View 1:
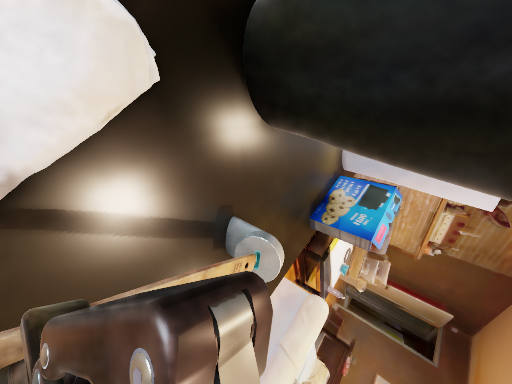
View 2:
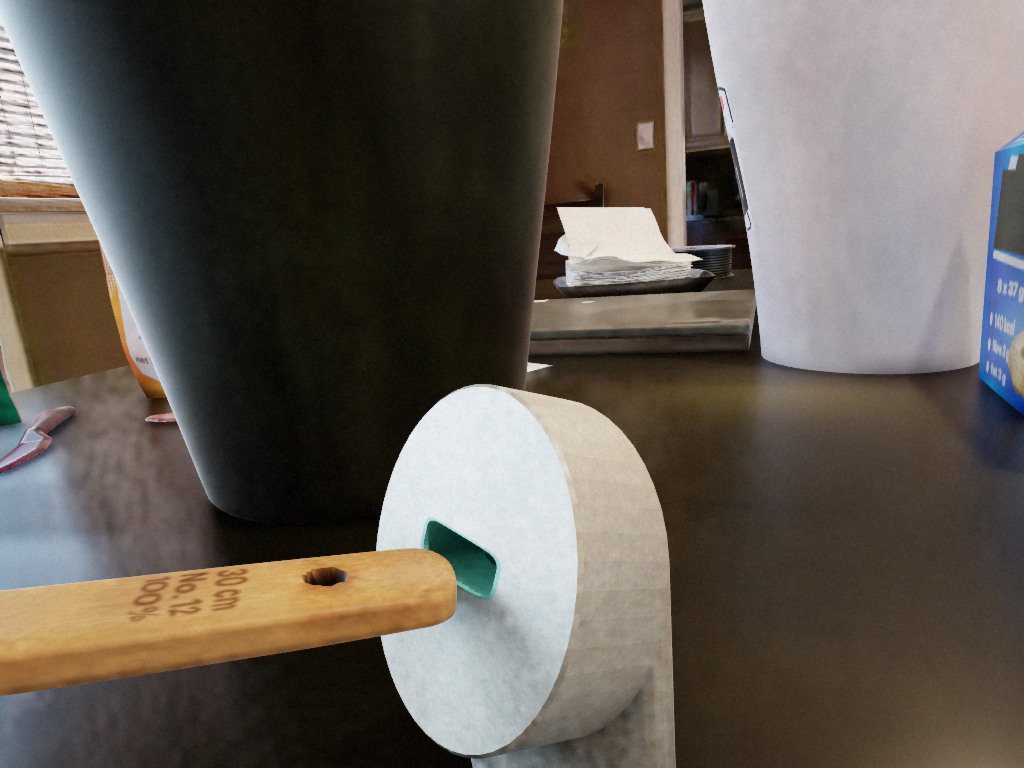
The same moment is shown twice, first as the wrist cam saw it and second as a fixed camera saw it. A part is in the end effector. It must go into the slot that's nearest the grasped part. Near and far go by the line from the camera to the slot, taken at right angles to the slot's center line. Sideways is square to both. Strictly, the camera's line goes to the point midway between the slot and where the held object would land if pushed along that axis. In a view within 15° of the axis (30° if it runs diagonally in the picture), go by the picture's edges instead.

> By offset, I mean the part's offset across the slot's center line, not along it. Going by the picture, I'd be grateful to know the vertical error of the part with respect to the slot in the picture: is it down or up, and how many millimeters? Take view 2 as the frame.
Down, 3.8 mm
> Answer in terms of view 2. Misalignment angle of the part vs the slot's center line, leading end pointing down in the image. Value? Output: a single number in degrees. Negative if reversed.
-6
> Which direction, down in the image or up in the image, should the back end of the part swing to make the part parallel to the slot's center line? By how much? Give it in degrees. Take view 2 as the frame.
up, 6°
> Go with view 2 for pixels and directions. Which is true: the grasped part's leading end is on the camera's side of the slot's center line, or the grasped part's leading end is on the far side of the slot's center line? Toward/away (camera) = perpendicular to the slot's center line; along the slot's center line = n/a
camera's side
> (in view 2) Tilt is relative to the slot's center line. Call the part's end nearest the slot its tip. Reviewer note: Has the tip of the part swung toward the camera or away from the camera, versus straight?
The tip has swung 18° toward the camera.
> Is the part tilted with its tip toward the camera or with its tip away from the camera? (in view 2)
It's tilted 18° with its tip toward the camera.
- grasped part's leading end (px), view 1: (253, 261)
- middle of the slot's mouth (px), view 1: (256, 260)
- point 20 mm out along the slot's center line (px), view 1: (250, 268)
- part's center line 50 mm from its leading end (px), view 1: (228, 270)
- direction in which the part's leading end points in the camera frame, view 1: [0.48, 0.12, 0.87]
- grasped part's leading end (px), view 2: (449, 581)
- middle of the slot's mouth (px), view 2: (456, 558)
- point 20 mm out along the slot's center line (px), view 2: (348, 557)
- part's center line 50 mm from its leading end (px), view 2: (108, 622)
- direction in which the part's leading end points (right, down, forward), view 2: [0.93, -0.01, 0.36]
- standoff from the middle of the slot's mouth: 1.9 mm
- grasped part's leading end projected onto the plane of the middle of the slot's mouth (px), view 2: (459, 581)
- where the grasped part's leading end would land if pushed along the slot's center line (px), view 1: (253, 260)
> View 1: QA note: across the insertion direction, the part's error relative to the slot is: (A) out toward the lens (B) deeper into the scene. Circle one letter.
B
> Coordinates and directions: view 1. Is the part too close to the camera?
No.
